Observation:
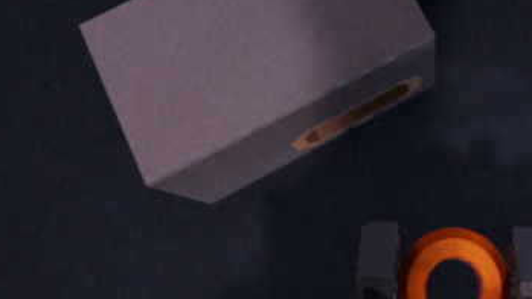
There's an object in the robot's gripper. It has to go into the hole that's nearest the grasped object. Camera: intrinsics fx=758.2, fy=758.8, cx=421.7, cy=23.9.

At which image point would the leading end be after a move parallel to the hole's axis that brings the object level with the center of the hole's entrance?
[362, 113]
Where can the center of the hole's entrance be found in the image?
[358, 113]
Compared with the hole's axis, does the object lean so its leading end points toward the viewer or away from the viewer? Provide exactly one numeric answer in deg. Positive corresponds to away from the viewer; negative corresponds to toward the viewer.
0
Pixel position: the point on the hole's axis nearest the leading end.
[422, 236]
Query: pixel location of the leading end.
[426, 235]
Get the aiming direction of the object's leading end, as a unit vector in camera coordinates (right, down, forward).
[-0.47, -0.84, 0.27]
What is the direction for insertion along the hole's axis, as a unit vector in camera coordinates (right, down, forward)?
[-0.48, -0.84, 0.27]
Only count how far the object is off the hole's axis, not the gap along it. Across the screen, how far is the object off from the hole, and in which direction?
1 mm to the right
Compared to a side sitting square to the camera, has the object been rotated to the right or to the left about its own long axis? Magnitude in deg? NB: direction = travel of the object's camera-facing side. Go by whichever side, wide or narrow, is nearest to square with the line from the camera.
Right, 2°
